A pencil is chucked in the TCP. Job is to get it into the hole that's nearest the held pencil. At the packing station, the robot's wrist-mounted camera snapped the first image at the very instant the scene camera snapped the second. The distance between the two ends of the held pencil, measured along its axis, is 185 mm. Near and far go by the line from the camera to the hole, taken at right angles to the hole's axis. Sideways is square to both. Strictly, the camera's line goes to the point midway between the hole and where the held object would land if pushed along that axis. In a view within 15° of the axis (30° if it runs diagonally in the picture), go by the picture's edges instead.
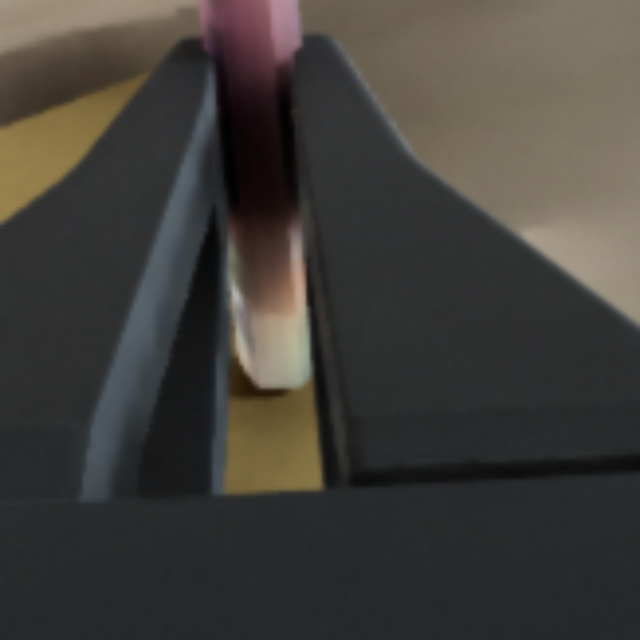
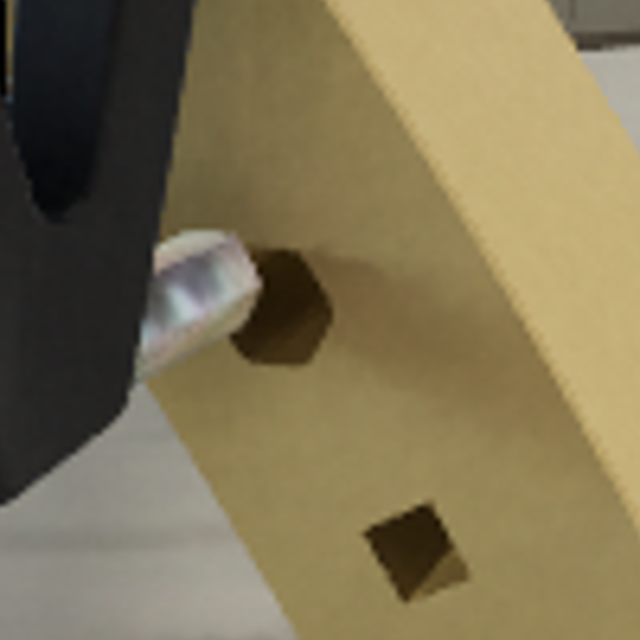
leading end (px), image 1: [281, 360]
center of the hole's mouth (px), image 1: [258, 362]
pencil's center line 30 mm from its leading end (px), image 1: [259, 125]
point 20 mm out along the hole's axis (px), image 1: [242, 193]
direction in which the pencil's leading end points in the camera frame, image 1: [0.04, 0.76, 0.65]
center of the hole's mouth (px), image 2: [270, 307]
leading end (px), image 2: [217, 279]
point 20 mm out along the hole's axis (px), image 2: [131, 418]
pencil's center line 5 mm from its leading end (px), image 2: [182, 295]
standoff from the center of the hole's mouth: 3.0 mm
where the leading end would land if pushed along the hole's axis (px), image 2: [237, 265]
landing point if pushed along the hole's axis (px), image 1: [284, 385]

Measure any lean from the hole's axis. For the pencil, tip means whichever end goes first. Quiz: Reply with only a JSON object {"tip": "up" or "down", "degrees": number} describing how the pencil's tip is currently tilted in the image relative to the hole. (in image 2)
{"tip": "down", "degrees": 5.9}

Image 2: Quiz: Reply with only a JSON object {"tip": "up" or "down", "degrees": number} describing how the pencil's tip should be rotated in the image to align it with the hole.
{"tip": "up", "degrees": 5.9}
